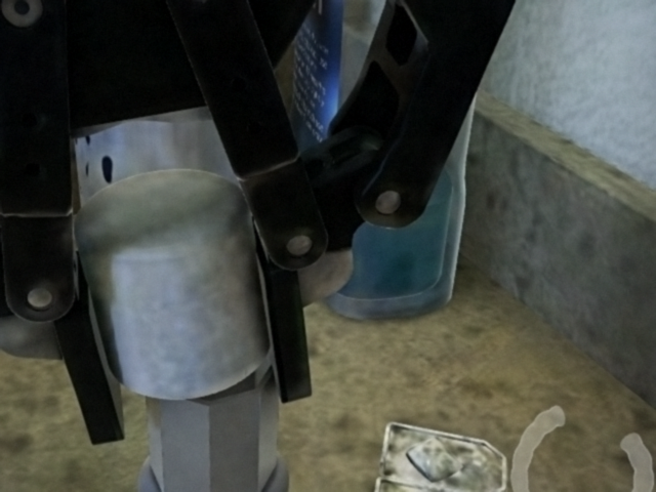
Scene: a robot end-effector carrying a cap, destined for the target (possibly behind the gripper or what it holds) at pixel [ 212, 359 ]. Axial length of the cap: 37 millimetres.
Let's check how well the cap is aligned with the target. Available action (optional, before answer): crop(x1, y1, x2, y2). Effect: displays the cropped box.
crop(40, 100, 390, 450)
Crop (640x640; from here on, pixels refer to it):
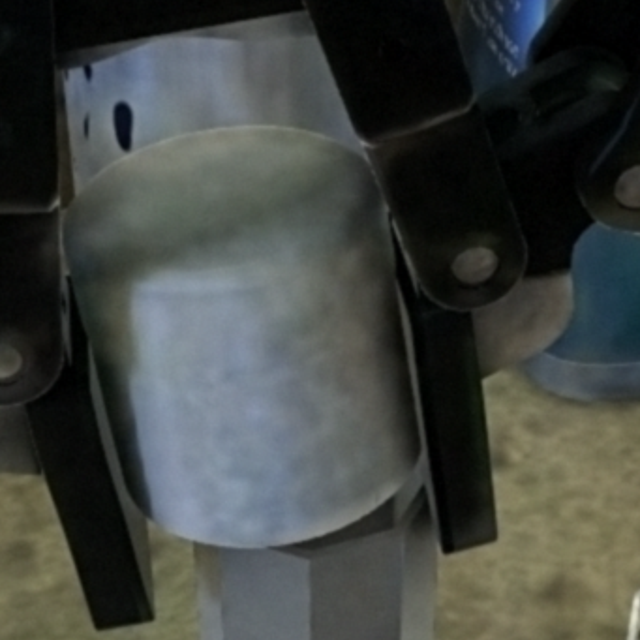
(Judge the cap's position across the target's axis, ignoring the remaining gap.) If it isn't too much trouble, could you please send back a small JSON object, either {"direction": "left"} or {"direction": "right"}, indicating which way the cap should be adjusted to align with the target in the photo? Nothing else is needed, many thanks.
{"direction": "right"}
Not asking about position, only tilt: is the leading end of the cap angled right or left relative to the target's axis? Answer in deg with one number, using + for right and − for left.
+7
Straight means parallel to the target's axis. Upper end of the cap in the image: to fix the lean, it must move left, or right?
right
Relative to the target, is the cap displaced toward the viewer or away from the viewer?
Toward the viewer
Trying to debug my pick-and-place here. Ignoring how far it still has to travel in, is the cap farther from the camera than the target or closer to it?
Closer
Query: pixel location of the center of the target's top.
[316, 474]
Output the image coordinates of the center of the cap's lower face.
[276, 457]
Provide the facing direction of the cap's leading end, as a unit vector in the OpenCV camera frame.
[0.07, 0.84, 0.54]
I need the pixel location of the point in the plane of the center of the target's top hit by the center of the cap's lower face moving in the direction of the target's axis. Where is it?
[277, 487]
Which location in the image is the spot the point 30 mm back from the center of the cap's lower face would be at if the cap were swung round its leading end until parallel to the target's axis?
[271, 243]
